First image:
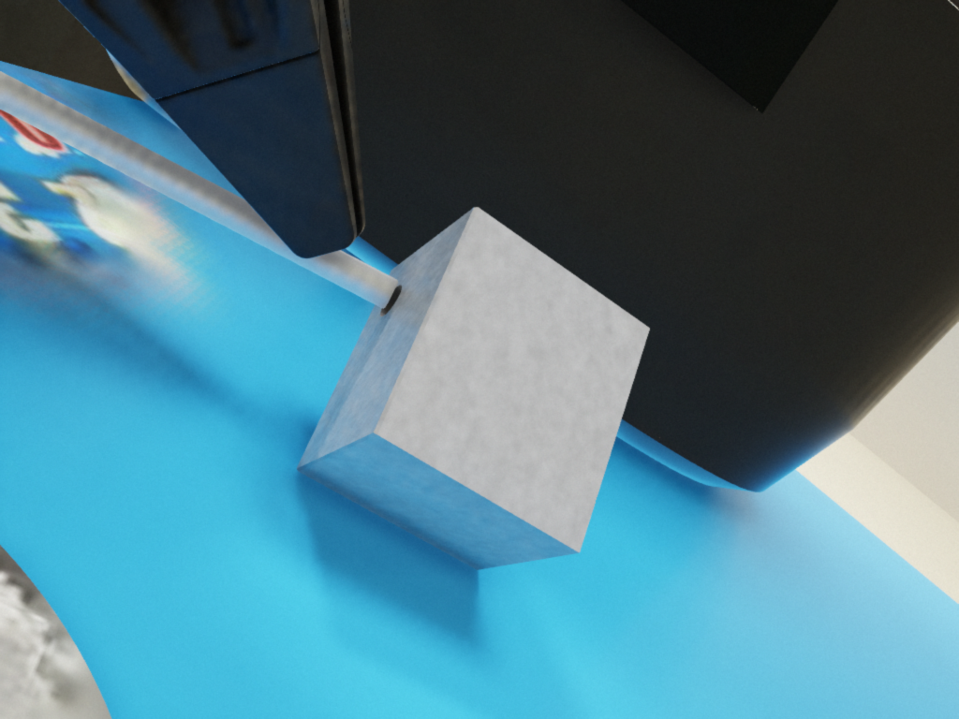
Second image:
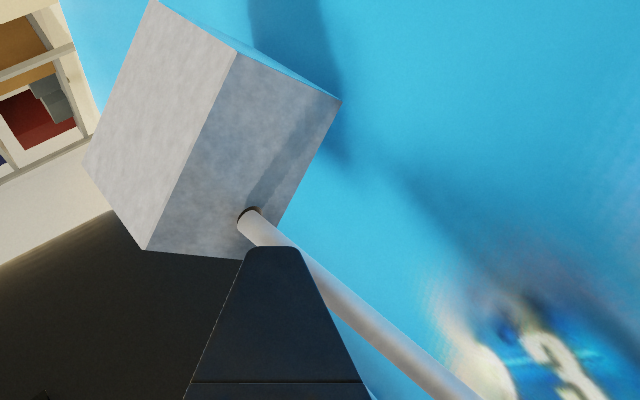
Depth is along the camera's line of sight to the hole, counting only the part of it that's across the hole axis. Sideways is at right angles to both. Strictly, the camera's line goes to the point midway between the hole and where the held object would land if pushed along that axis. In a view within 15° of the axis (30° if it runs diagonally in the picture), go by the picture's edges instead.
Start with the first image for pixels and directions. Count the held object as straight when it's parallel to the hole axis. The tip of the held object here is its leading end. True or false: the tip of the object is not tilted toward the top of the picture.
False
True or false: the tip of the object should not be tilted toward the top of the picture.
True
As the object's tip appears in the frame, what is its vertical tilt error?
Tip tilted up
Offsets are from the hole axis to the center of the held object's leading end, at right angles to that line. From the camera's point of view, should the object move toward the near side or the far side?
Toward the far side.
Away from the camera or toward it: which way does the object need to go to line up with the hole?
away
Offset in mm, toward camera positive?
1.5 mm
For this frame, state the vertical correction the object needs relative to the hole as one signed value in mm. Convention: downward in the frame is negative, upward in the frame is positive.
-1.0 mm
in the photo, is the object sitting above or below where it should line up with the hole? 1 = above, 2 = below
1
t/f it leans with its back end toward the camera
false
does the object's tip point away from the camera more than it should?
no
